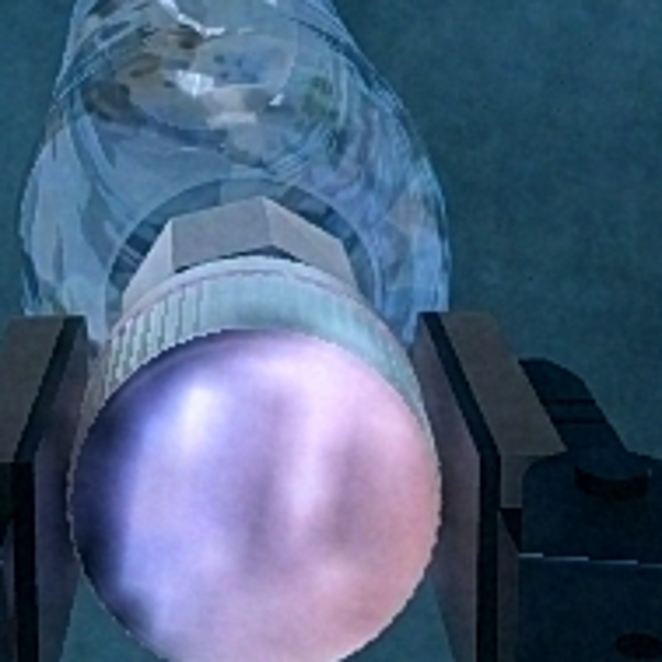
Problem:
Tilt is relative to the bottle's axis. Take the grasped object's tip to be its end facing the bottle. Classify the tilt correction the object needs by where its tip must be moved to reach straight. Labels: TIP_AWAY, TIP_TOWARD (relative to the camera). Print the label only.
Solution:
TIP_TOWARD
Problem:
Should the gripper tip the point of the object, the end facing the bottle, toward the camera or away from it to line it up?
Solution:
Toward the camera
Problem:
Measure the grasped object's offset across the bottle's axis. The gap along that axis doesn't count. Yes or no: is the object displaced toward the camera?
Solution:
No
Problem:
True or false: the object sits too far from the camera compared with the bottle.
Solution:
True
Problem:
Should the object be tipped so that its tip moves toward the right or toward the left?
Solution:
Its tip should move toward the left.
